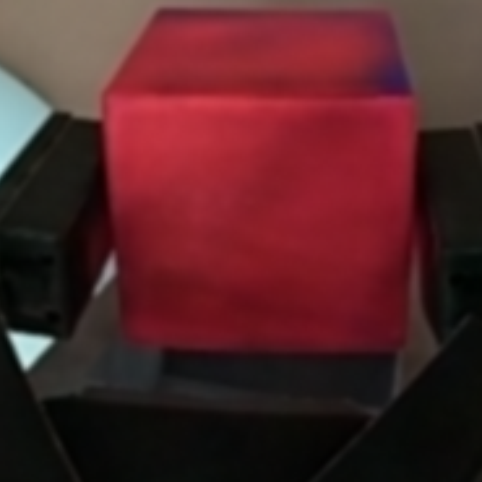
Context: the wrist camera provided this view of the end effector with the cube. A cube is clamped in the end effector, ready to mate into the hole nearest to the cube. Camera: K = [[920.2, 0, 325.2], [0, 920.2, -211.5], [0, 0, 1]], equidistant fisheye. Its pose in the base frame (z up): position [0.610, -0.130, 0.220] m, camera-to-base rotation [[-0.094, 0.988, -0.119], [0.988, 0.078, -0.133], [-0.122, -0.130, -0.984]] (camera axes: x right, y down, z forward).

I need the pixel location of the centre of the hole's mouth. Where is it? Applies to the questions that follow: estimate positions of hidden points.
(262, 341)
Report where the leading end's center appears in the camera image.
(271, 280)
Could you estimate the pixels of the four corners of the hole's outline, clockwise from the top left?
(167, 269), (405, 302), (395, 432), (81, 378)
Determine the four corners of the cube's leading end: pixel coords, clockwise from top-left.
(166, 216), (388, 219), (408, 354), (121, 348)
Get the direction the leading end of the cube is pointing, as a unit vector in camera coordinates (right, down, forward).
[0.00, 1.00, 0.03]
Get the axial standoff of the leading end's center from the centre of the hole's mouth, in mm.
10.5
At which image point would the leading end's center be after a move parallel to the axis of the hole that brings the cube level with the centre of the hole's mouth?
(266, 325)
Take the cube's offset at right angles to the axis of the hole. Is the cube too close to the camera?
No.
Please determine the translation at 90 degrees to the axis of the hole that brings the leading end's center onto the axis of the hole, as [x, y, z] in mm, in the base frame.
[0.0, 0.6, 7.2]
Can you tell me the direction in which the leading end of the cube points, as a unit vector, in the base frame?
[0.98, 0.07, -0.16]
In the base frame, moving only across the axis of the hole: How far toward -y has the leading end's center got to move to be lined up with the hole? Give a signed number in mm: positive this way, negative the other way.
-0.6
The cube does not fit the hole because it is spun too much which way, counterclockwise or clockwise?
counterclockwise
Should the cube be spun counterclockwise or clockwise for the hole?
Clockwise
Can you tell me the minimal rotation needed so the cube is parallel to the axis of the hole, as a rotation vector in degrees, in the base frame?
[0, -9, -4]
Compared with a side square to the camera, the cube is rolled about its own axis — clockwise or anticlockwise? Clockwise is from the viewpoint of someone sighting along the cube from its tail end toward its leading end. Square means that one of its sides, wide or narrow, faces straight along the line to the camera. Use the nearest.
Clockwise
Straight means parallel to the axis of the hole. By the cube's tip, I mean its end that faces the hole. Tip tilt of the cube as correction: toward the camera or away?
As correction, the tip should be tilted 9° toward the camera.
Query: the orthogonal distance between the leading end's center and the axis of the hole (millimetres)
7.2
